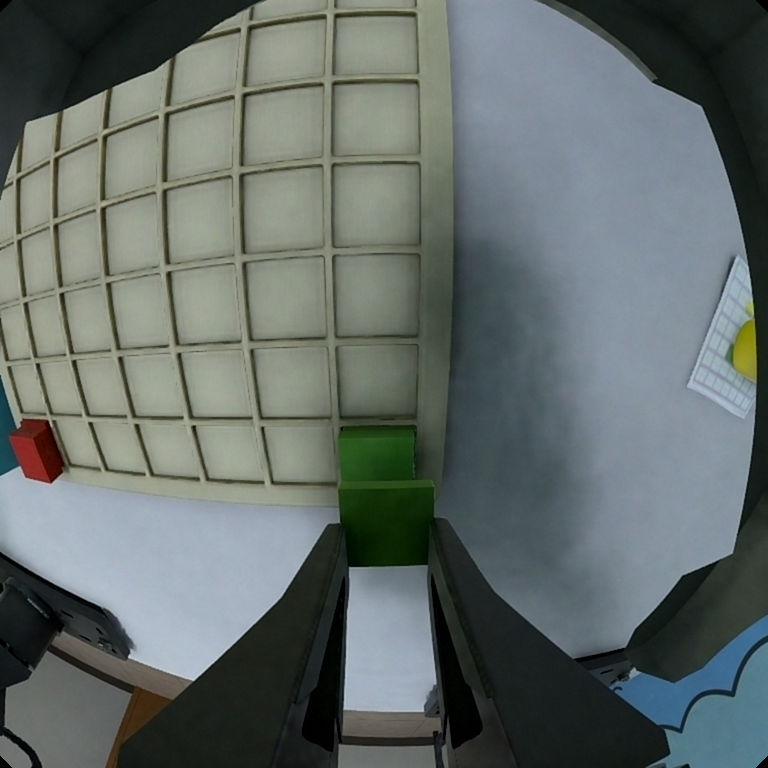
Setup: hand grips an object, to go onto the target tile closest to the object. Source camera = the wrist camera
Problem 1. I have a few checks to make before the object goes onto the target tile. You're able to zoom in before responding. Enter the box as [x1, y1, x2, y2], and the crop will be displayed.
[300, 420, 500, 620]
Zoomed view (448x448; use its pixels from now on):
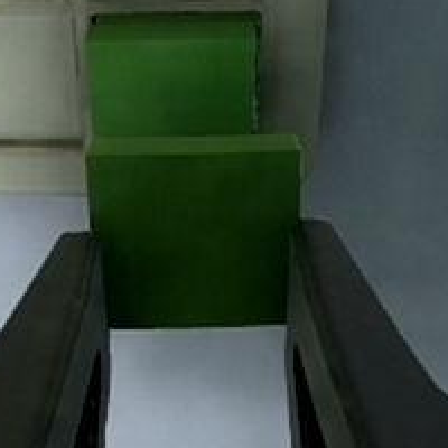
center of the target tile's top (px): [172, 111]
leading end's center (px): [194, 225]
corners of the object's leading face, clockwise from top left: [89, 136], [296, 132], [290, 302], [100, 306]
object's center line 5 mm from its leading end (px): [195, 245]
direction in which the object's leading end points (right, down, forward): [-0.01, -0.13, 0.99]
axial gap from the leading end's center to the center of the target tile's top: 26 mm
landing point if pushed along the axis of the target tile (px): [190, 111]
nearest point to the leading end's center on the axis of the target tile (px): [171, 226]

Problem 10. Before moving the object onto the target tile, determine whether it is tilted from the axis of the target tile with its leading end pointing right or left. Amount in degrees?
0 deg

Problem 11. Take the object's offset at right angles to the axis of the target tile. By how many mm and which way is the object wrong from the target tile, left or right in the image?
3 mm right

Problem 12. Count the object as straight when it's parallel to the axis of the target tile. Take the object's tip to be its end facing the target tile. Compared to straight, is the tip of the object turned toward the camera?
No

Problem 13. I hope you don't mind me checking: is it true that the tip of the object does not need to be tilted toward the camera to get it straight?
No

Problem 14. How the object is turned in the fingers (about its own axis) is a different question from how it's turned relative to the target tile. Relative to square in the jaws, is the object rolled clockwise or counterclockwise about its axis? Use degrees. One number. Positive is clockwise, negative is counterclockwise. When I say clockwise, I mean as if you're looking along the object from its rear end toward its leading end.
0
